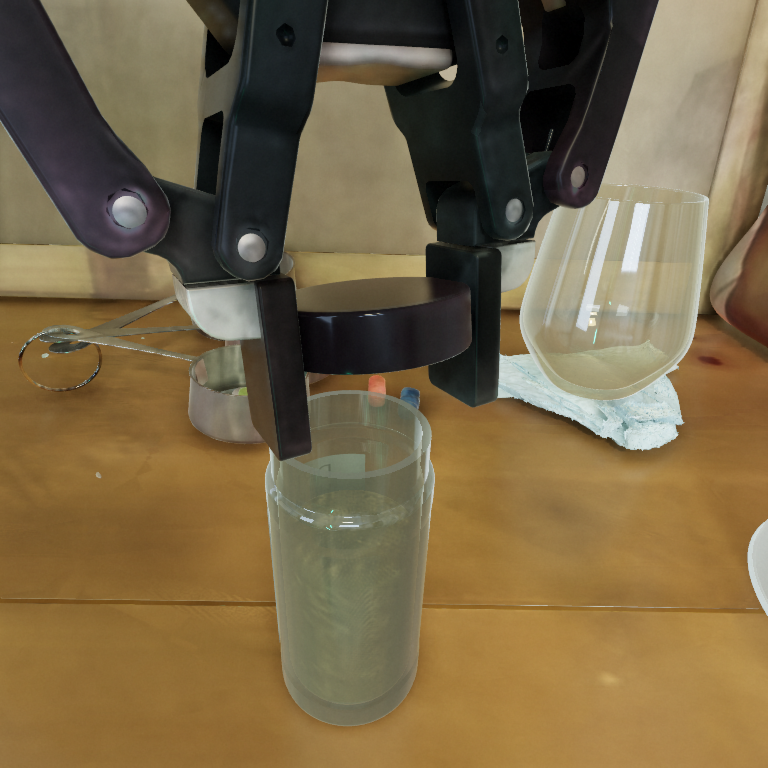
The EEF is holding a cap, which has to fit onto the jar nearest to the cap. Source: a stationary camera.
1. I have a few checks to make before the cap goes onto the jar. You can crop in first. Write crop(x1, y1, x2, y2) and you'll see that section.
crop(90, 180, 500, 590)
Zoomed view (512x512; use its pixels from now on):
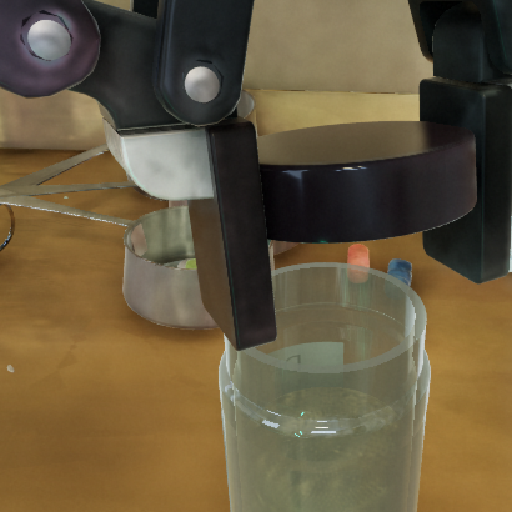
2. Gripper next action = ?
Tilt the cap's tail end 6° right and 9° closer to the camera, pivoting on its lower end. Shift the cap 5.2 mm left and 4.1 mm closer to the camera. Then guide it straight on.
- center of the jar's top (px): (325, 310)
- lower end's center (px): (354, 205)
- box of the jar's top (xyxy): [222, 262, 426, 373]
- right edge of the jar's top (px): (426, 311)
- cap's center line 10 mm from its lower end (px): (349, 151)
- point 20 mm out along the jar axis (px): (325, 214)
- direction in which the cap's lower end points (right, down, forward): [0.07, 0.94, 0.33]
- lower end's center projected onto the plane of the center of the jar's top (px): (352, 299)
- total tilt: 11°
